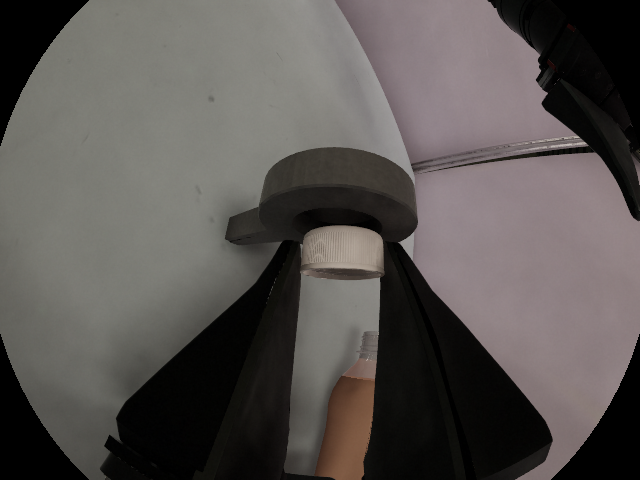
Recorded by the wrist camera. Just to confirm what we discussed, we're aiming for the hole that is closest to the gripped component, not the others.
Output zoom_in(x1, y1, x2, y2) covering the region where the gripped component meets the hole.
zoom_in(210, 140, 420, 350)
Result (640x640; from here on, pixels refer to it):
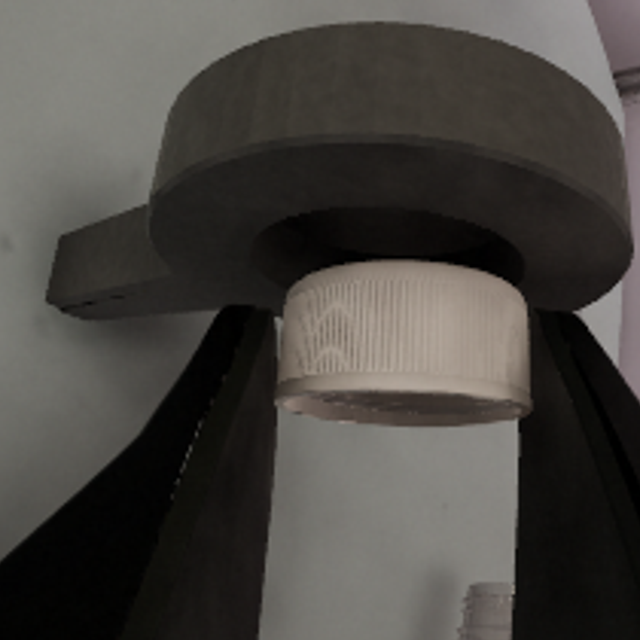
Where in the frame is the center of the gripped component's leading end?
(406, 297)
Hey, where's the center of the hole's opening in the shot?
(387, 268)
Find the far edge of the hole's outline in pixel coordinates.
(386, 311)
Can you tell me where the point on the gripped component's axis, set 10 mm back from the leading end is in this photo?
(403, 378)
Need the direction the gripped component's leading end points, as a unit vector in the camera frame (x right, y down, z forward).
[0.06, -0.96, 0.28]
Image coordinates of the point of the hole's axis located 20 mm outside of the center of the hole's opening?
(374, 439)
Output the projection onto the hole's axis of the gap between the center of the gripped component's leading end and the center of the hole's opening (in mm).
1.9 mm
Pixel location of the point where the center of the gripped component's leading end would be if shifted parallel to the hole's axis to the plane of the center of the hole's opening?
(407, 283)
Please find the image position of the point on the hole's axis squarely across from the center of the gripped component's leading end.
(386, 283)
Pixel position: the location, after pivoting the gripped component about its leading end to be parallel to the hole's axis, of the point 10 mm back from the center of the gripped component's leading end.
(401, 377)
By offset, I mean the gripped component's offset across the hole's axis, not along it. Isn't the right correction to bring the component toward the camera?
Yes
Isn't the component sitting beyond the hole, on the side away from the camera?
Yes
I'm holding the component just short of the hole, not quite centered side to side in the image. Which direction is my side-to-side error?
Rightward.
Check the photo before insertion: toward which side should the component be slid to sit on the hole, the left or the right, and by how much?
The left, 2.5 mm
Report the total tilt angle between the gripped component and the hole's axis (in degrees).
2.4°
